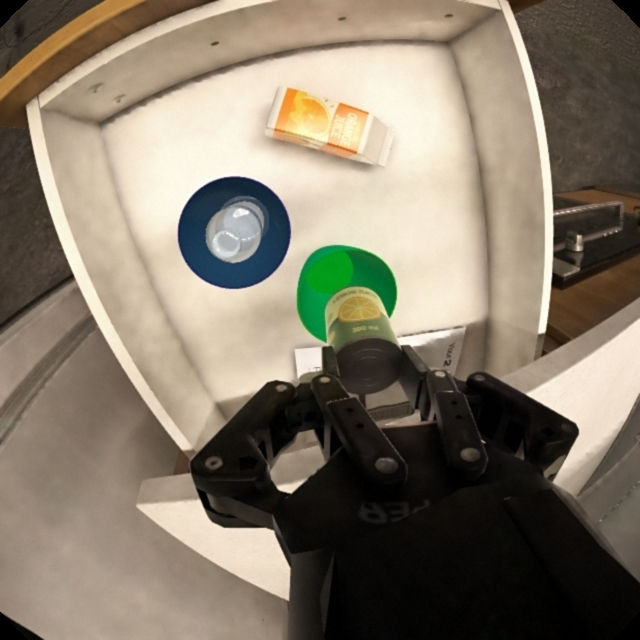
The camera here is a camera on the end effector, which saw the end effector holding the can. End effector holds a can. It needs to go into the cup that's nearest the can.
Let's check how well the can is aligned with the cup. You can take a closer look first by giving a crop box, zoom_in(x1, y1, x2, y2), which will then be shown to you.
zoom_in(260, 200, 470, 410)
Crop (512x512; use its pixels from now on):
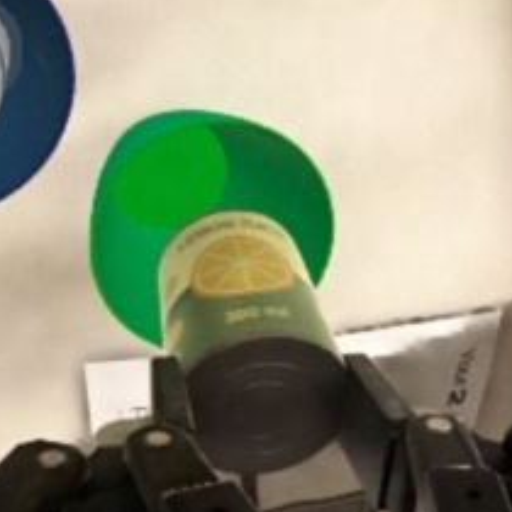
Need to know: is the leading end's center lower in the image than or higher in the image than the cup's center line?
Lower
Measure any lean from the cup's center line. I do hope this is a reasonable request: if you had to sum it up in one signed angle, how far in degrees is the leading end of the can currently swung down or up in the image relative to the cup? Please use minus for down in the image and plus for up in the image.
+7°
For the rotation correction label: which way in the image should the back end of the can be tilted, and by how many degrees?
Right, 7°
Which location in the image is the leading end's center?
(229, 271)
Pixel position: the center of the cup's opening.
(217, 244)
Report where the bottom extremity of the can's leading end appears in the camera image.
(224, 328)
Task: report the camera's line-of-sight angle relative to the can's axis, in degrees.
32
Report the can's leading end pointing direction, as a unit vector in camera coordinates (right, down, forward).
[-0.03, -0.54, 0.84]
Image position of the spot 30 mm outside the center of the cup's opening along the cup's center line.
(244, 285)
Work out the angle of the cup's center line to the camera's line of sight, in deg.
26
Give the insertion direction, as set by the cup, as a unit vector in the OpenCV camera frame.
[-0.15, -0.42, 0.89]
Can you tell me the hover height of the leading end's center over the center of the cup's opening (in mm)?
8.9
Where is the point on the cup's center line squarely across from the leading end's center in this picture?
(224, 255)
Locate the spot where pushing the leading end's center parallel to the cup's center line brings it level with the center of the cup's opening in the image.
(221, 259)
